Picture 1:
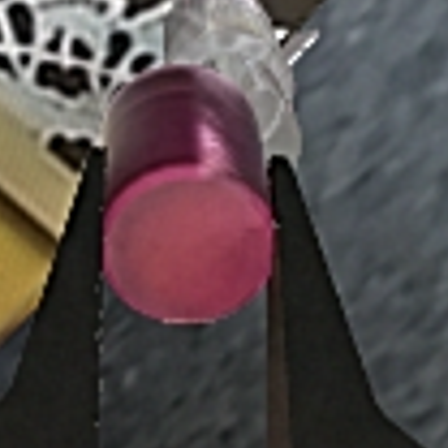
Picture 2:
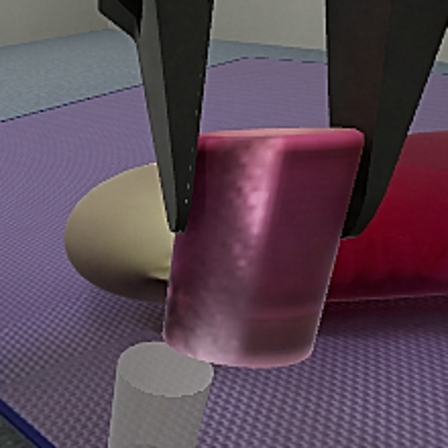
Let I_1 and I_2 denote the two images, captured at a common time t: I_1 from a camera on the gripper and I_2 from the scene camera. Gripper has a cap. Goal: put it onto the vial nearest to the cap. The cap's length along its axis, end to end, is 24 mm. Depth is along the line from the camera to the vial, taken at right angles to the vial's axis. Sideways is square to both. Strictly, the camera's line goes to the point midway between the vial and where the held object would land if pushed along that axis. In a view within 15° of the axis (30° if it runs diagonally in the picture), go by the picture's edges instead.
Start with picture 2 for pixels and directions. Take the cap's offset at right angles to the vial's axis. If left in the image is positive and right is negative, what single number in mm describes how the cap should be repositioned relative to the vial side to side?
+7.4 mm
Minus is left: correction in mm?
-7.4 mm
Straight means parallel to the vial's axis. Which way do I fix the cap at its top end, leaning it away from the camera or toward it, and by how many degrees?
Toward the camera, 13°
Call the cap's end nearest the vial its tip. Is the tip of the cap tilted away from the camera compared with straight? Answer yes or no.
no
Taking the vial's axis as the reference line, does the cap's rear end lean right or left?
left
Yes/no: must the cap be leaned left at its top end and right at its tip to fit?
no
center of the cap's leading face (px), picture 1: (180,136)
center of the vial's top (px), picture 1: (243,141)
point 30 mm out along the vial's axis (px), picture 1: (266,216)
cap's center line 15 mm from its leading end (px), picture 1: (185,204)
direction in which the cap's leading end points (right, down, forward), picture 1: [0.02, -0.39, 0.92]
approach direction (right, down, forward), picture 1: [0.03, -0.17, 0.98]
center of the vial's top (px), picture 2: (164,367)
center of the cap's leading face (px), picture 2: (233,340)
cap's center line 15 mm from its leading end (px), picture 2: (256,215)
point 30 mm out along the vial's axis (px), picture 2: (207,133)
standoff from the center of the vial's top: 0.62 cm
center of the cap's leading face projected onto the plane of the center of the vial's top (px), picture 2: (223,379)
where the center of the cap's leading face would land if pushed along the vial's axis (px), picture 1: (178,123)
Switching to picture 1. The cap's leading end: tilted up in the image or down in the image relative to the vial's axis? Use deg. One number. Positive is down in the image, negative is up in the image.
-13
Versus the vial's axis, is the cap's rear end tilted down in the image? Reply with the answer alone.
yes
